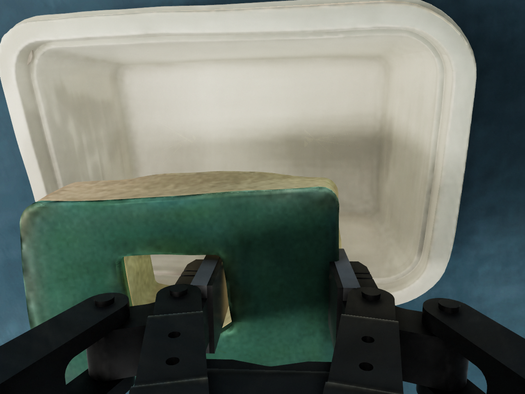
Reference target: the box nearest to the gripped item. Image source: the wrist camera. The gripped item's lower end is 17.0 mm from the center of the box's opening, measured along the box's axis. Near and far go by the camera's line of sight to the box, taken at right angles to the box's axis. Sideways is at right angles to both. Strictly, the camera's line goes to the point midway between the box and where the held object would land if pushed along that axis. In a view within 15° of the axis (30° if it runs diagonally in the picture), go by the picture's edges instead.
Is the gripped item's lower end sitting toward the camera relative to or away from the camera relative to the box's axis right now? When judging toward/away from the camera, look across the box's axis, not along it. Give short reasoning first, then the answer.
Leading end at (202, 260), box at (225, 176)
Gap along the axis ≈ 17.0 mm
Pushed straight in, it lands at (213, 239)
Its miss has a component of 61.3 px away from the camera
Scale that way ≈ 2.05 px/mm
Offset = 61.3 / 2.05 = 29.9 mm
=> Away
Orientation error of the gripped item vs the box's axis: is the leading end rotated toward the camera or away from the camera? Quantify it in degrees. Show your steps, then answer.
If it were straight, the gripped item would be seen about 36° from end-on
It's seen about 24° from end-on
Its tail end leans 36 - 24 = 12° toward the camera, so its leading end points away from the camera
=> Away, 12°
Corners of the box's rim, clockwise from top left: (6, 38), (461, 22), (422, 299), (67, 278)
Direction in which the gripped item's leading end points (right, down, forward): [0.05, -0.21, 0.98]
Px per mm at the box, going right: 2.4
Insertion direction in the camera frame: [0.15, -0.39, 0.91]
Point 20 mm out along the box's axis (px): (213, 194)
